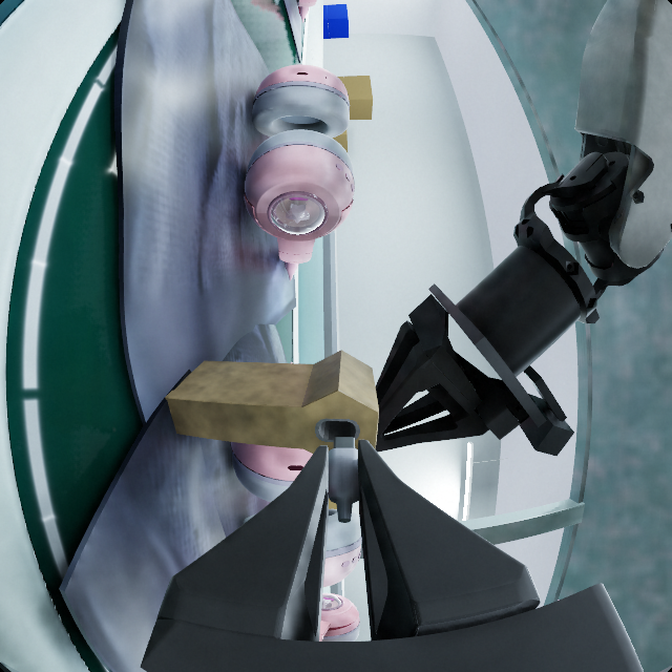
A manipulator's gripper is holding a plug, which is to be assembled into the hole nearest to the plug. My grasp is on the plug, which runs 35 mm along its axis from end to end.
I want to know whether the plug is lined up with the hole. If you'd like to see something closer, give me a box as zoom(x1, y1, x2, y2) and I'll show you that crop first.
zoom(260, 400, 410, 550)
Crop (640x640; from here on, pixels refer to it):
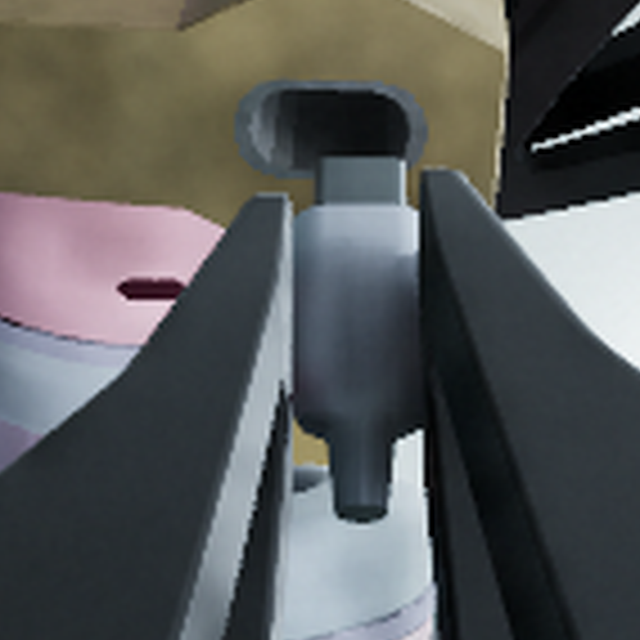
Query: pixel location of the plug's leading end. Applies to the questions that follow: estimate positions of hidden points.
[359, 165]
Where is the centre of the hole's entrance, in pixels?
[330, 131]
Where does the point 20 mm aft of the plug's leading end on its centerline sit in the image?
[360, 355]
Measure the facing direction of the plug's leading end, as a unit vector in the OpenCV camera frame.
[0.01, -0.57, 0.82]
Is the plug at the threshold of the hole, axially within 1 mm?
no
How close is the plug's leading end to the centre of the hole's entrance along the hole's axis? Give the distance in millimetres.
5.7 mm
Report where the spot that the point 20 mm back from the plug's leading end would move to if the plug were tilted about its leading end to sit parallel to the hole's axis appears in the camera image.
[354, 308]
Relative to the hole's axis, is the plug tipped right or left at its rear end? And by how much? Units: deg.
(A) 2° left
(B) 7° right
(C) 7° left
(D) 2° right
D
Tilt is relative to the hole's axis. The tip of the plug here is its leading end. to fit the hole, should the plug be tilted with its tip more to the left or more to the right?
right
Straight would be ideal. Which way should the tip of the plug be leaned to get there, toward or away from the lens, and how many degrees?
Away from the lens, 17°
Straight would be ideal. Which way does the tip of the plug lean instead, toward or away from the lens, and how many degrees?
Toward the lens, 17°
